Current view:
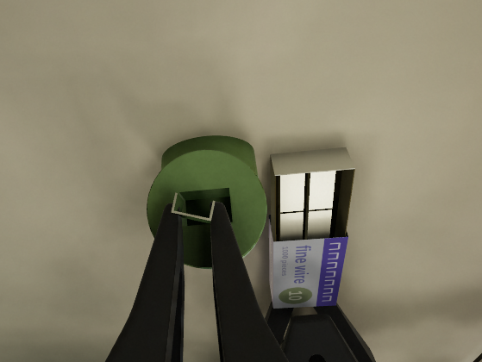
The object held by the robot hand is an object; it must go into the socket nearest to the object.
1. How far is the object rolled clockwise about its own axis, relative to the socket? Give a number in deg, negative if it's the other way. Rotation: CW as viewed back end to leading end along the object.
+17
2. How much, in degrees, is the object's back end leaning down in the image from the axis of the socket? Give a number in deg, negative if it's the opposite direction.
+5
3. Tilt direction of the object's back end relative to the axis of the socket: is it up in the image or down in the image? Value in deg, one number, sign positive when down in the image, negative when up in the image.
+5
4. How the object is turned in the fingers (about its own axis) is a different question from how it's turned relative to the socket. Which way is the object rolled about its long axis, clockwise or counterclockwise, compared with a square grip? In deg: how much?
Clockwise, 14°
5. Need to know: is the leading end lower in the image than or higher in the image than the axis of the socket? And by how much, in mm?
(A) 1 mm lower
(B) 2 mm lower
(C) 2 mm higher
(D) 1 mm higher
B
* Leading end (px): [196, 212]
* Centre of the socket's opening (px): [205, 206]
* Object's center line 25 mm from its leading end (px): [193, 206]
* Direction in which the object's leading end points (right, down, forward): [0.09, 0.14, 0.99]
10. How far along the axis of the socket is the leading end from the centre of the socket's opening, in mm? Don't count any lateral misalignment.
Hard to tell when looking along the axis: probably 0 to 7 mm. A look from the side would settle it.
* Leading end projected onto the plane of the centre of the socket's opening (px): [197, 213]
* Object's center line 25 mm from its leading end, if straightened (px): [185, 197]
